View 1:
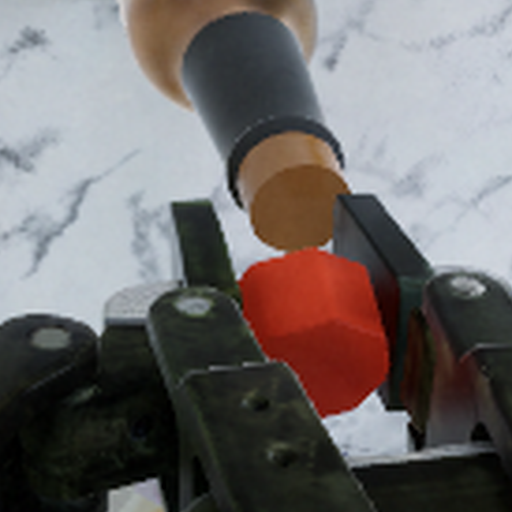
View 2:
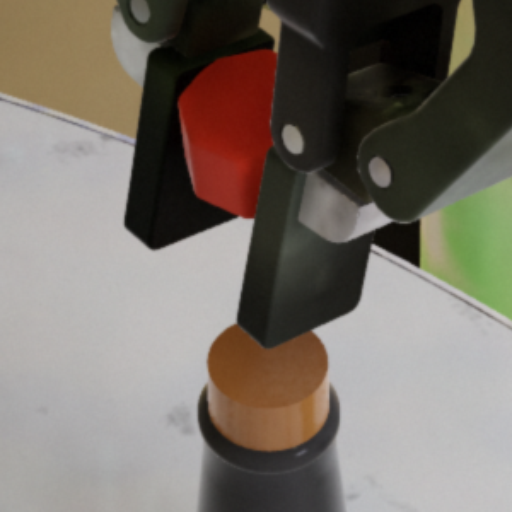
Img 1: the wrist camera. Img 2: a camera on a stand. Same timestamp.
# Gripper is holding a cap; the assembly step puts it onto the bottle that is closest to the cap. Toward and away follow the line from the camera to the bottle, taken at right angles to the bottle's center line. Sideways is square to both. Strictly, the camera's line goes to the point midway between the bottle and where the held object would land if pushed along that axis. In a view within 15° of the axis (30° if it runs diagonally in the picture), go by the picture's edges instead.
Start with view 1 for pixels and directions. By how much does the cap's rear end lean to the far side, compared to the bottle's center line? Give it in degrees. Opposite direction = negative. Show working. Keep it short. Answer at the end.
If it were straight, the cap would be seen about 42° from end-on
It's seen about 48° from end-on
Its rear end leans 48 - 42 = 6° to the far side, so its leading end points to the near side
Answer: 6
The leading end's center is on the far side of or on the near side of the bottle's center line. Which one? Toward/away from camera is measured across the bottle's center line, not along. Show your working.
View 1: leading end at (296, 306), bottle at (301, 210)
View 2: leading end at (261, 160), bottle at (267, 361)
Let g be the gap along the axis, d the offset away from view 1's camera, and s the offset to the right in view 1
s ≈ -6.3 mm
In view 1 it looks 13.5 mm out along the axis: 0.59 g + 0.8 d + 0.02 s = 13.5
In view 2 it looks 32.1 mm out along the axis: 0.66 g - 0.66 d - 0.37 s = 32.1
Solving: g = 35.8 mm, d = -9.3 mm
Answer: Near side
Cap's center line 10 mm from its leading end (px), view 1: (309, 354)
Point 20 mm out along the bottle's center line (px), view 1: (326, 274)
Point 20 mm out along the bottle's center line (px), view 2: (267, 280)
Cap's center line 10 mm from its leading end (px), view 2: (255, 118)
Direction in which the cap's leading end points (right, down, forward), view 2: [0.02, 0.61, 0.79]
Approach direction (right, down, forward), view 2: [-0.06, 0.67, 0.74]
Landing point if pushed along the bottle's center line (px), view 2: (262, 310)
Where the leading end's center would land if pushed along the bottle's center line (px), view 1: (255, 182)
